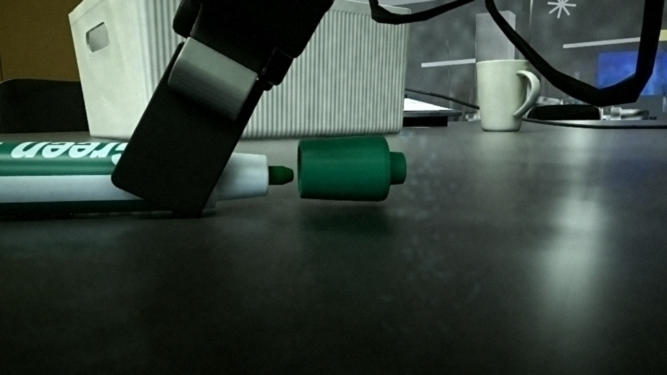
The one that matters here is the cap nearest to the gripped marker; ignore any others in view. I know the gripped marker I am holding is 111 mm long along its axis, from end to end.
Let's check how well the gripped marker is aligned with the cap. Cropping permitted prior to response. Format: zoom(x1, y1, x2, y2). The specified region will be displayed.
zoom(200, 100, 340, 240)
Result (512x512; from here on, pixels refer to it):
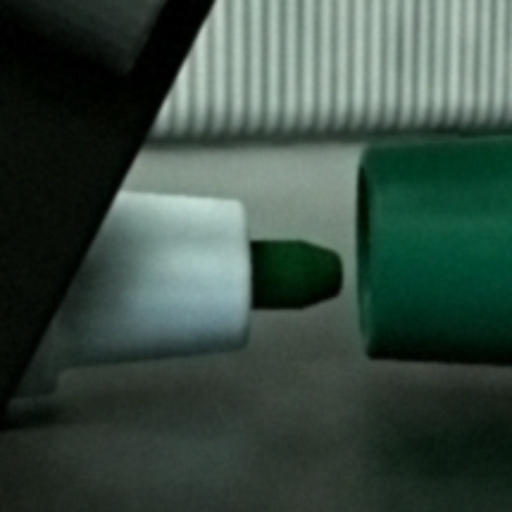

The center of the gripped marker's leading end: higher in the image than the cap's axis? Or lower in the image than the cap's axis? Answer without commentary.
Lower

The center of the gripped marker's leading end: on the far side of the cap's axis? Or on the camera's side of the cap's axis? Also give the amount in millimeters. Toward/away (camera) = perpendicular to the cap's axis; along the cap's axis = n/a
Can't tell exactly from this view: somewhere between 7 mm to the camera's side and 5 mm to the far side. A closer look or another angle would help.

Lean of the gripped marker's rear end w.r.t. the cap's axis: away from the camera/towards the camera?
Towards

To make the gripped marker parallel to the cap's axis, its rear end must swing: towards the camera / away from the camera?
Away

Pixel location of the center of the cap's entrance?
(364, 252)

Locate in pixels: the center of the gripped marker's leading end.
(340, 274)

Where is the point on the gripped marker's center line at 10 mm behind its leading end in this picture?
(205, 276)

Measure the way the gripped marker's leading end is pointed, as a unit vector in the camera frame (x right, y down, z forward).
[0.98, -0.02, 0.19]

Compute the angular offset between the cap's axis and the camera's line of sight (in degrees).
86.4

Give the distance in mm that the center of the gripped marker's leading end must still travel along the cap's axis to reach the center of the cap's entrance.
2 mm

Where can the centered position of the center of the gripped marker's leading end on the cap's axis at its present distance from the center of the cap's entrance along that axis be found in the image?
(341, 252)

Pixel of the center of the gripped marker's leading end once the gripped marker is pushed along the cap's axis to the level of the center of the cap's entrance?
(363, 273)
